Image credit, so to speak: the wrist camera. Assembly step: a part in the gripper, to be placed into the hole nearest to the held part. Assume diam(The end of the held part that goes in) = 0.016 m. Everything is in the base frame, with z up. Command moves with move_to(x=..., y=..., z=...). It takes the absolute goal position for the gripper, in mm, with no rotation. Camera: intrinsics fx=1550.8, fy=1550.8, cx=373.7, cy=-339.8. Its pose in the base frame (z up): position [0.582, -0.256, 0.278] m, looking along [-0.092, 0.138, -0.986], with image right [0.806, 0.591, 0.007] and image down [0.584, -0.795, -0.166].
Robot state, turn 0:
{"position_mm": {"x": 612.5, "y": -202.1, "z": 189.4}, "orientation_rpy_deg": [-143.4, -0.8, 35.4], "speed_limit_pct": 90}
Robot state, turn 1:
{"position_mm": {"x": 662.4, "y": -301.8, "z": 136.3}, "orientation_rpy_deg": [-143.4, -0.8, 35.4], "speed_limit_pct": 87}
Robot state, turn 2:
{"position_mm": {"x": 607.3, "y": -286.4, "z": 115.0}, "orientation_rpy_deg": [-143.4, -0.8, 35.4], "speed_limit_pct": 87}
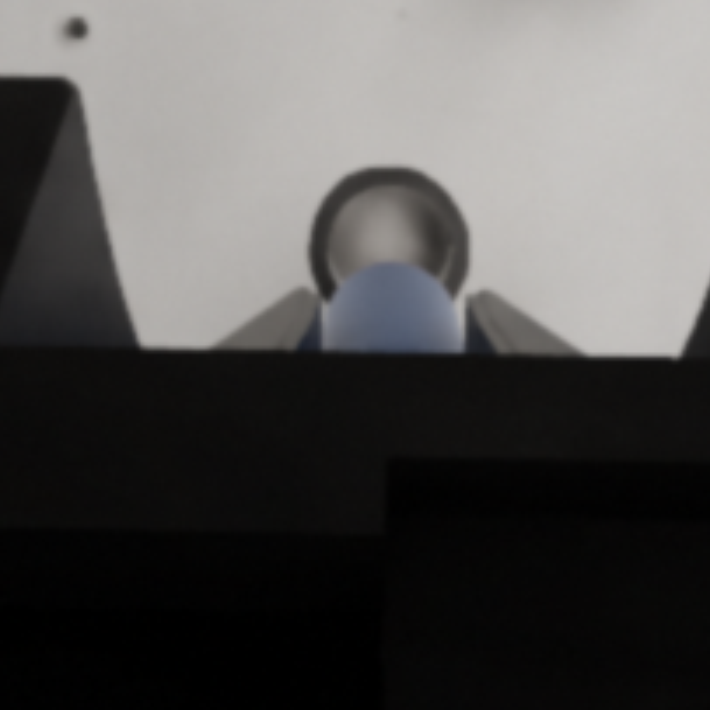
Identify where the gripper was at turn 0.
{"x": 612.5, "y": -202.1, "z": 189.4}
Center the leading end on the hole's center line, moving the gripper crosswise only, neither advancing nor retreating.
move_to(x=605.8, y=-283.7, z=115.0)
